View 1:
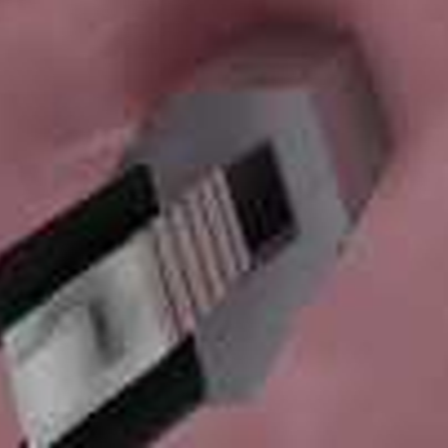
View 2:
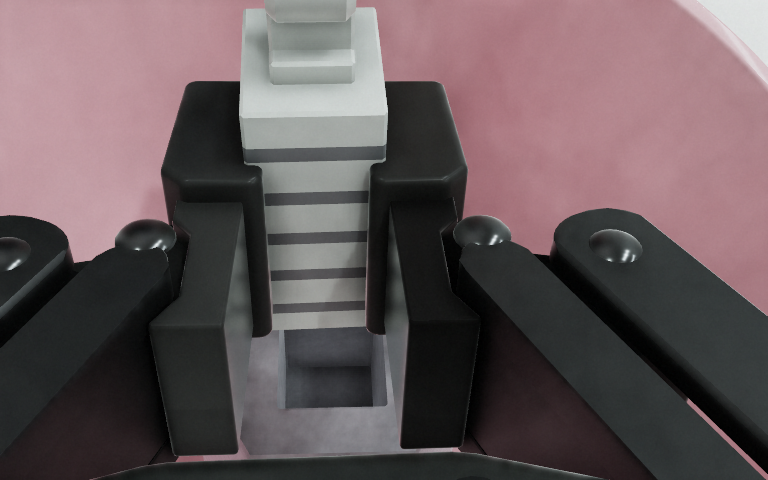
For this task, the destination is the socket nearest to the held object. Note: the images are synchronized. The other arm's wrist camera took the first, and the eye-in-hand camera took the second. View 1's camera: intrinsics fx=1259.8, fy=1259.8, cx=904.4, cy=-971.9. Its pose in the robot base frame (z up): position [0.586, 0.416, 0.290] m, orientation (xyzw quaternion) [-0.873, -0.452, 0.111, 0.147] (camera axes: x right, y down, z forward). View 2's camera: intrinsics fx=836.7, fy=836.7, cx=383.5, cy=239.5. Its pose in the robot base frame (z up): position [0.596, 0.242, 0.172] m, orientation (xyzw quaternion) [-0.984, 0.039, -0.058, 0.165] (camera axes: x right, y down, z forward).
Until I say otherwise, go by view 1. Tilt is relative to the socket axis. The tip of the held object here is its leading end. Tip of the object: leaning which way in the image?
Right
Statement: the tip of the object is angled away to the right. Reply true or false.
true
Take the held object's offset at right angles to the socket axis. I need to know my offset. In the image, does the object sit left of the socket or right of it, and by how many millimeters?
Left of it, 2.9 mm
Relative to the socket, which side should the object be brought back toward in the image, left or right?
Right
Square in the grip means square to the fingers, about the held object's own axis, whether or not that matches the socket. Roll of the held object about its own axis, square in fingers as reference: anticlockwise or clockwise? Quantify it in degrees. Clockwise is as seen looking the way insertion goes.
1 degree anticlockwise
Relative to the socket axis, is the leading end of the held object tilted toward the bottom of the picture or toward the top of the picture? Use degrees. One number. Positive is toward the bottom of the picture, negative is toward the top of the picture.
-1
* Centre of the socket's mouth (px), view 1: (206, 242)
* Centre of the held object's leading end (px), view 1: (156, 273)
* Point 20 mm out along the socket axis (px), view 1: (178, 277)
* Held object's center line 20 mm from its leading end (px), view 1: (107, 322)
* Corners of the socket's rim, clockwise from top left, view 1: (109, 247), (269, 135), (300, 237), (137, 357)
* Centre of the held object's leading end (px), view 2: (317, 253)
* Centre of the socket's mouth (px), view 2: (331, 335)
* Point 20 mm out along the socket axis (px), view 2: (332, 232)
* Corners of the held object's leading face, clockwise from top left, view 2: (263, 188), (364, 185), (377, 327), (262, 332)
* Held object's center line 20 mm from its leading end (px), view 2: (313, 124)
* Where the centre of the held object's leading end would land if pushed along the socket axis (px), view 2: (317, 350)
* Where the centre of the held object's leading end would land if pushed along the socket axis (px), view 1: (184, 240)
